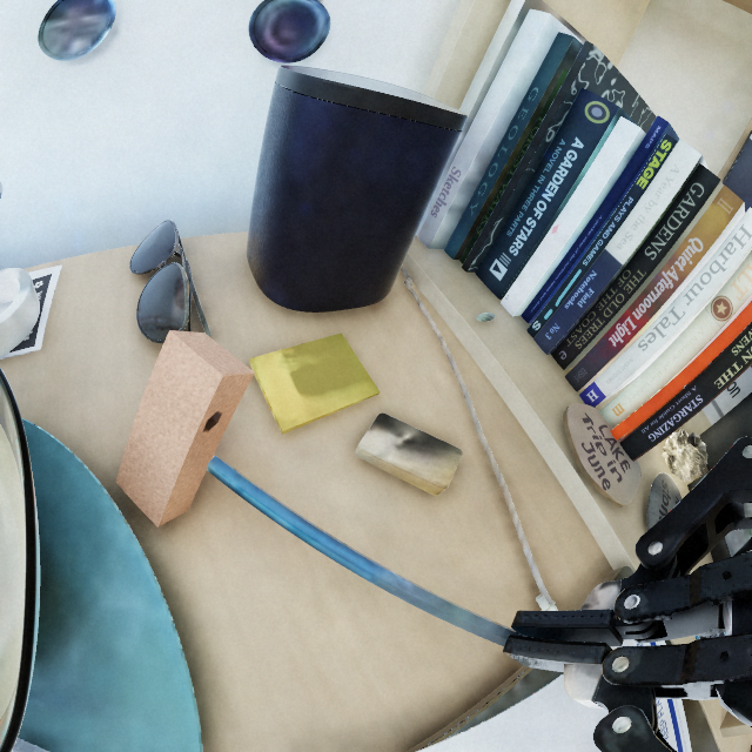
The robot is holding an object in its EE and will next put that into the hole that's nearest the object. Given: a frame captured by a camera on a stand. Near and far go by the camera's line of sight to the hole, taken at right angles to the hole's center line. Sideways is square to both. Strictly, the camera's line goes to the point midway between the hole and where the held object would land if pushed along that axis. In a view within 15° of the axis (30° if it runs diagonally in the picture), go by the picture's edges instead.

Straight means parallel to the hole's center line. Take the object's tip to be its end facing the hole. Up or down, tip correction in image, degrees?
Up 3°
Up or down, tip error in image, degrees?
Down 3°
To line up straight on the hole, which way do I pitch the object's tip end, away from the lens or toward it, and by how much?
Toward the lens, 5°
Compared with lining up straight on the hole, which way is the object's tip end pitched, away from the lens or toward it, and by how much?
Away from the lens, 5°
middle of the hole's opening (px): (212, 421)
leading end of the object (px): (212, 462)
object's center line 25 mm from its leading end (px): (262, 500)
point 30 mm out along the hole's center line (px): (271, 469)
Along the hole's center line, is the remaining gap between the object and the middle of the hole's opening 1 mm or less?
no
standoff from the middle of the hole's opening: 9.1 mm
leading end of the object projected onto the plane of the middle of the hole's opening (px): (196, 447)
